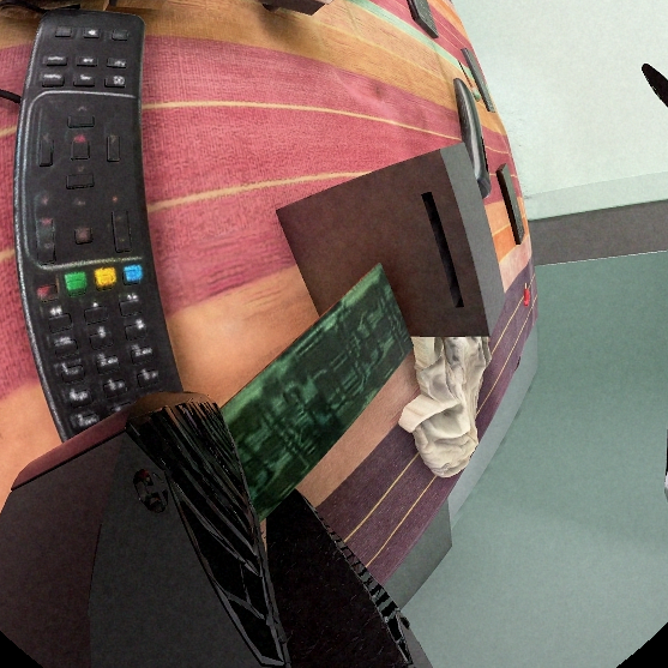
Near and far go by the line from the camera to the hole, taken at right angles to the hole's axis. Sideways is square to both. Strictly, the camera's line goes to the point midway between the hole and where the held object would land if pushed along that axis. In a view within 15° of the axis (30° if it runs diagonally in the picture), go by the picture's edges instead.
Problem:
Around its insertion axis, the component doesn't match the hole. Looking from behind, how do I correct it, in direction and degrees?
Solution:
Counter-clockwise by 2°

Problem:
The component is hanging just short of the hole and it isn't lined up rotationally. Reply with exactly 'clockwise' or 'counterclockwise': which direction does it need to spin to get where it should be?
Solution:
counterclockwise

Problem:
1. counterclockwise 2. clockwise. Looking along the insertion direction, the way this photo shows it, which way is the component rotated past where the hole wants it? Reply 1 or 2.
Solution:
2

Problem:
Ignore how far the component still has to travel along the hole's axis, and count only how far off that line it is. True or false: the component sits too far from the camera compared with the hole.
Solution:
True

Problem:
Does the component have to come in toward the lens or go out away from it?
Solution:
in

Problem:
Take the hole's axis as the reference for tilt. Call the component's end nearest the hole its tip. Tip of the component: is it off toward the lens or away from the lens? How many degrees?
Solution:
Toward the lens, 10°

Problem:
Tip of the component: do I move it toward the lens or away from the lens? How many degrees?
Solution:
Away from the lens, 10°
